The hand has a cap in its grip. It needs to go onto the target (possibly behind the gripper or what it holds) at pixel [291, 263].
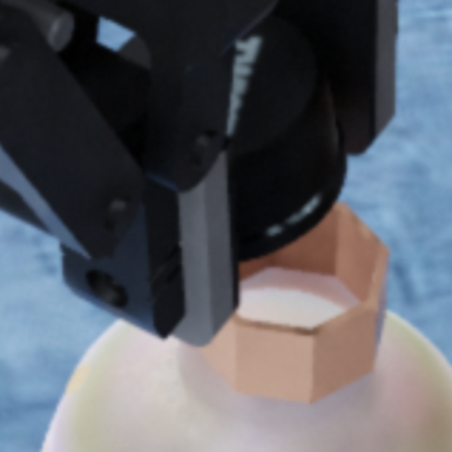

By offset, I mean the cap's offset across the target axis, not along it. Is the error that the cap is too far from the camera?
No
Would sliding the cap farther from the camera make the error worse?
No
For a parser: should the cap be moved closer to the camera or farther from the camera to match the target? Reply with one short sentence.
It should be moved farther from the camera.
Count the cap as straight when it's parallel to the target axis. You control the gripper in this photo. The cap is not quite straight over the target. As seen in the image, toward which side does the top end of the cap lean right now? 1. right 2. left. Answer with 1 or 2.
2
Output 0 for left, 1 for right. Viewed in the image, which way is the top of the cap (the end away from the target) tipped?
0
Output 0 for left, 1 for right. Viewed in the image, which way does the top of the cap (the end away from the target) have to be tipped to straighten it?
1
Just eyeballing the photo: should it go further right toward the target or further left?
It should go further right.
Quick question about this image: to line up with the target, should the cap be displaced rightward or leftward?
It should be displaced rightward.
